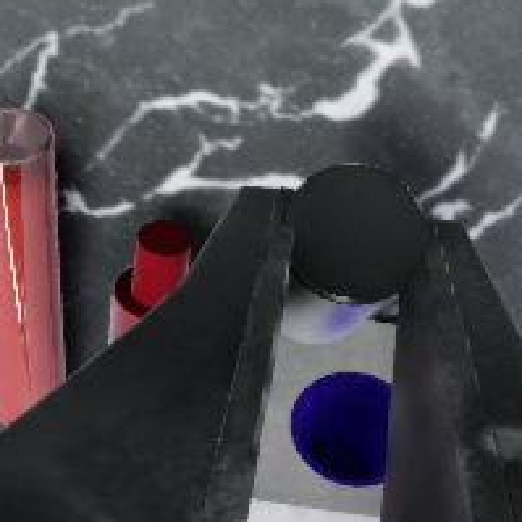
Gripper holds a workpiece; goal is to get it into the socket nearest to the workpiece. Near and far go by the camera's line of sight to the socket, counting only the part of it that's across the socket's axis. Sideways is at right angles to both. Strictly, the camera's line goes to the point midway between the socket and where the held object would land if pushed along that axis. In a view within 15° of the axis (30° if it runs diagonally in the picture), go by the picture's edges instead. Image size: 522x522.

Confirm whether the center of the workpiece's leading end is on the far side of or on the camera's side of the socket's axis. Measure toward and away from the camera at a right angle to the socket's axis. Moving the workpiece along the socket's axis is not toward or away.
far side

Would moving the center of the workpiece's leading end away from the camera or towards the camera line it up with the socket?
towards

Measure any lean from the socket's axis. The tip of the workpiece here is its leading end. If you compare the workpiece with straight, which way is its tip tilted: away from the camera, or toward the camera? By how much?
Away from the camera, 24.3 degrees

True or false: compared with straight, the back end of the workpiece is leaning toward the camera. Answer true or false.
true
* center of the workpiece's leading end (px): (314, 291)
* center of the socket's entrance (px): (355, 427)
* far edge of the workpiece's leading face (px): (337, 244)
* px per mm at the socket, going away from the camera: 5.5
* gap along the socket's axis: 20.8 mm
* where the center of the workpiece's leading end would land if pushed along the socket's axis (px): (290, 361)
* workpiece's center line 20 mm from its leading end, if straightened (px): (344, 207)
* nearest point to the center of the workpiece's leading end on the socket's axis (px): (389, 364)
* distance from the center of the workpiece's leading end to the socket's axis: 15.4 mm
